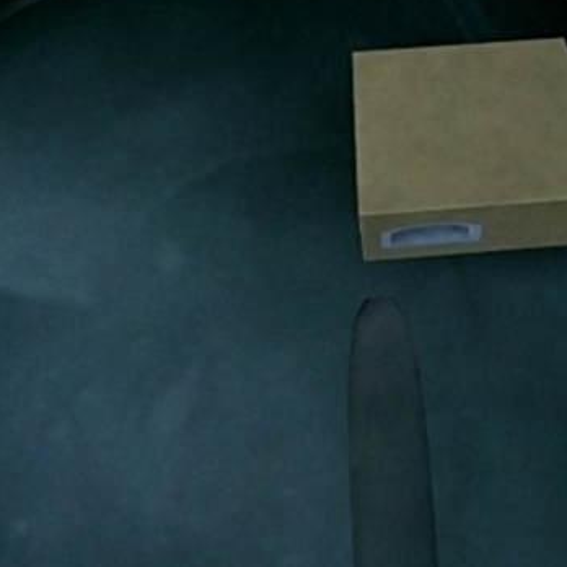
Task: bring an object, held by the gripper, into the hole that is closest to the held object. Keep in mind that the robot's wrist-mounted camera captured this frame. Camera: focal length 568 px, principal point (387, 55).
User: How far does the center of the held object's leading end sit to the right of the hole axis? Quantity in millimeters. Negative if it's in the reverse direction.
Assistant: -10
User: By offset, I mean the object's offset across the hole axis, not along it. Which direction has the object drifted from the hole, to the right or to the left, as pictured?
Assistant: It has drifted to the left.
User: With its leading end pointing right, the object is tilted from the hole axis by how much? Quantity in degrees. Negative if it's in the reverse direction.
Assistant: -1
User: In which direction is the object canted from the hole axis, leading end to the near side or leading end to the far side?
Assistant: Far side
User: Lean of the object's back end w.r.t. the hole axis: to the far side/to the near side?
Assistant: Near side
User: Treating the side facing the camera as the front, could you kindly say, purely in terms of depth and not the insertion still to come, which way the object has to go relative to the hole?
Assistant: Toward the front
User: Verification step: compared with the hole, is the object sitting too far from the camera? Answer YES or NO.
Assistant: YES
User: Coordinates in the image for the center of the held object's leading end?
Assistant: (379, 300)
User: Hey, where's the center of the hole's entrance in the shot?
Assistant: (431, 234)
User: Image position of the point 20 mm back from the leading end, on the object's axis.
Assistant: (386, 418)
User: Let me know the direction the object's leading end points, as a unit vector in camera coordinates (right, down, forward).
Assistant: [-0.06, -0.43, 0.90]
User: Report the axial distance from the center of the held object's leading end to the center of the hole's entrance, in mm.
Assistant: 10 mm
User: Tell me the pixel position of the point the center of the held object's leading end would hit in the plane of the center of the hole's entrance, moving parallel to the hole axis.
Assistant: (376, 244)
